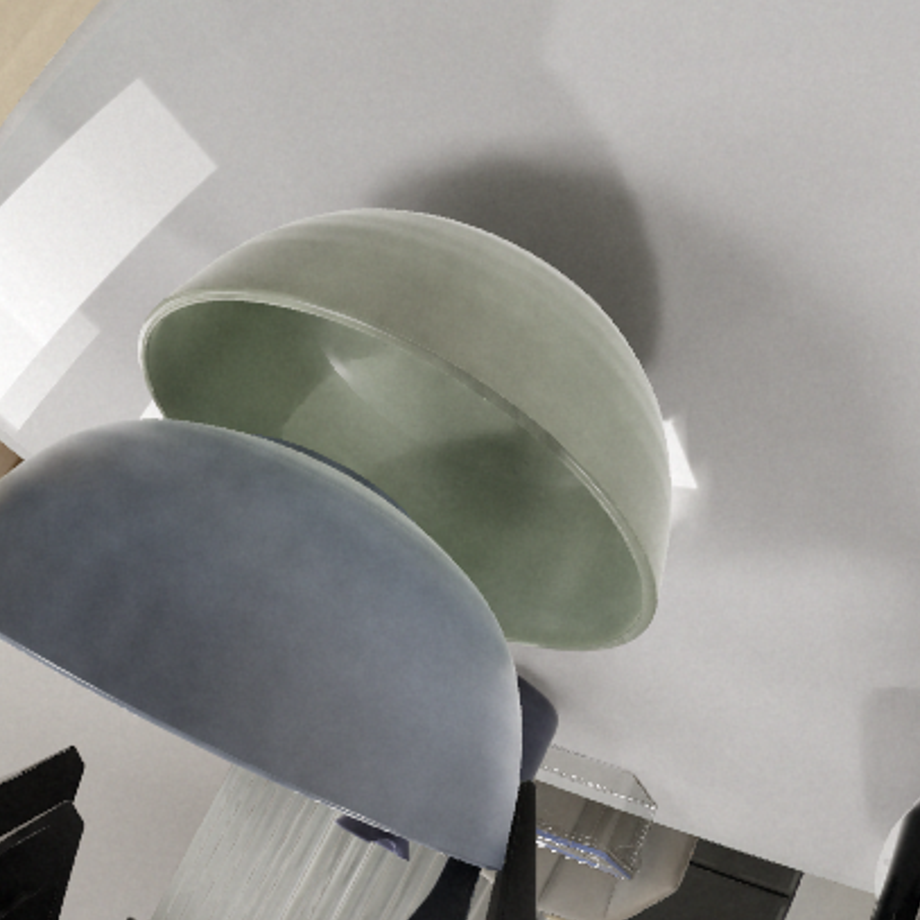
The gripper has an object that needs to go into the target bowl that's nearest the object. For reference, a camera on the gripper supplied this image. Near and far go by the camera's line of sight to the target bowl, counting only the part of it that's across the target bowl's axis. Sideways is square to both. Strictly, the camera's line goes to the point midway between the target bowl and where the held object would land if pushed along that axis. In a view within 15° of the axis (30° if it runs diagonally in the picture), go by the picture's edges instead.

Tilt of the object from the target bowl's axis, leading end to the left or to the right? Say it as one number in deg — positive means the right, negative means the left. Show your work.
Leading end at x=319, y=502
50 mm back along its center line: x=213, y=705
If it were straight, that would be at x=203, y=700
The difference has a component of 11.7 px to the right
At about 4.78 px/mm, that's 11.7 / 4.78 = 2.4 mm
Its back end leans asin(2.4 / 50) = 3° that way, so its leading end points to the left
Answer: -3

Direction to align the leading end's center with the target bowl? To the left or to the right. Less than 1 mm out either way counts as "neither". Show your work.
Leading end at x=319, y=502, target bowl at x=378, y=505
Gap along the axis ≈ 6.2 mm
Pushed straight in, it lands at x=333, y=480
Its miss has a component of 52.0 px to the left
Scale that way ≈ 4.44 px/mm
Offset = 52.0 / 4.44 = 11.7 mm
Answer: Right

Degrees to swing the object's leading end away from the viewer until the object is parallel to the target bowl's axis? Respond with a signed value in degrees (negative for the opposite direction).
-2
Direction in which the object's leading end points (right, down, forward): [0.39, -0.87, 0.30]
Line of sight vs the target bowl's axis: 69 degrees
